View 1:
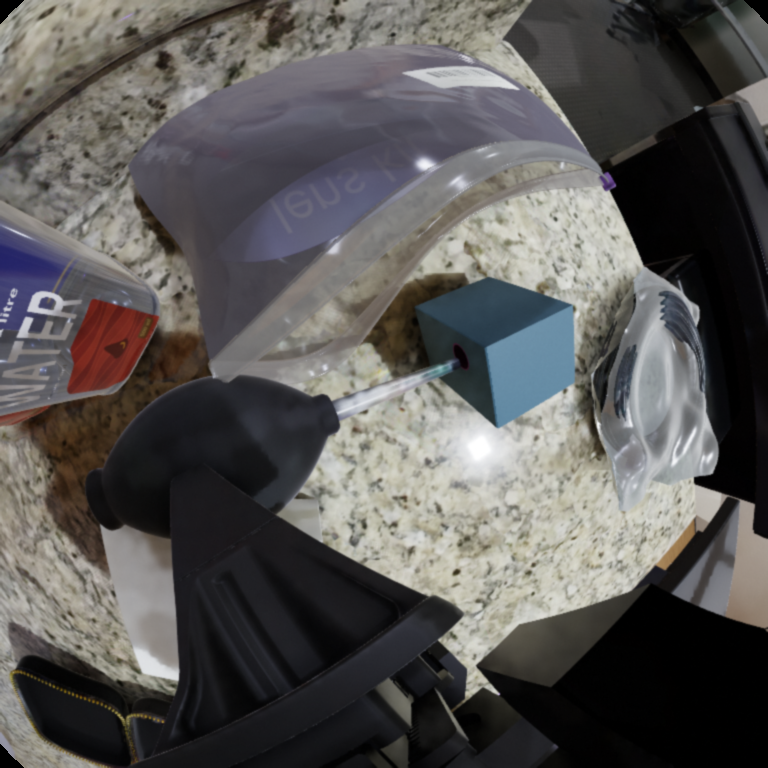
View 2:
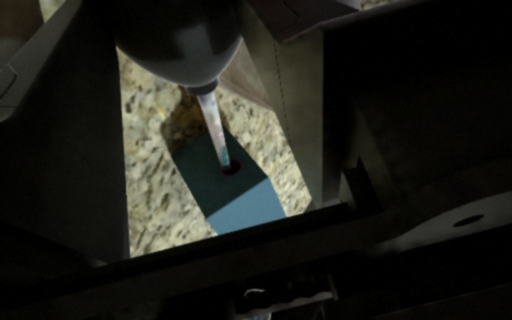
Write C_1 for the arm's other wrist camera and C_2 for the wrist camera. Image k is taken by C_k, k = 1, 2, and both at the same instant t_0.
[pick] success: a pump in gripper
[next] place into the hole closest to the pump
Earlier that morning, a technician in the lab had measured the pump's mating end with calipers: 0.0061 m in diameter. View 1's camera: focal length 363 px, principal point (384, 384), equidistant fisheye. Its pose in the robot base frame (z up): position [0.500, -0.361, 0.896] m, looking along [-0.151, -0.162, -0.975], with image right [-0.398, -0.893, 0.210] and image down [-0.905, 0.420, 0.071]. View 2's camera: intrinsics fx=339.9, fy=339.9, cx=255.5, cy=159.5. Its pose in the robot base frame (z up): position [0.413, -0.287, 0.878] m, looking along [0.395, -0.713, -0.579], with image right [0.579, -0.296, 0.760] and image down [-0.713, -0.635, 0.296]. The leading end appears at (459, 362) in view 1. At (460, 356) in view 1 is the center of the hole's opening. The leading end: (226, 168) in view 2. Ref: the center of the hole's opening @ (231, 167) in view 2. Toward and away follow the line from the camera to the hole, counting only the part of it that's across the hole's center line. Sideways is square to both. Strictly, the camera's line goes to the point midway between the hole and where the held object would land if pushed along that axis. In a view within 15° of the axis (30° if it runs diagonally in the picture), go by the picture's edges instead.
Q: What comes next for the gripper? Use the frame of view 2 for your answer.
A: Swing the pump's rear end 9 degrees left and 5 degrees farther from the camera, pivoting on its leading end. Move the pump 2.4 mm right. Then guide it straight in.

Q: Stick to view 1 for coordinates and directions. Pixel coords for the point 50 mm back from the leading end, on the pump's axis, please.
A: (345, 407)

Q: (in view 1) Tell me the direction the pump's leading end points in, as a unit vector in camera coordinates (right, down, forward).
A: [0.88, -0.34, 0.32]

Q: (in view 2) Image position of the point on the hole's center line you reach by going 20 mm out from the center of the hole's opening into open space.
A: (217, 142)

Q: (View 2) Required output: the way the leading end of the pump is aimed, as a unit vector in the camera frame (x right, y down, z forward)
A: [0.12, 0.64, 0.75]

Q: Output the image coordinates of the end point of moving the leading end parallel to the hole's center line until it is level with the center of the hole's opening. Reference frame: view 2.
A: (227, 169)

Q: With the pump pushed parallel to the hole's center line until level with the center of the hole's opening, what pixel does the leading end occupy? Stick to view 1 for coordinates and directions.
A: (461, 361)
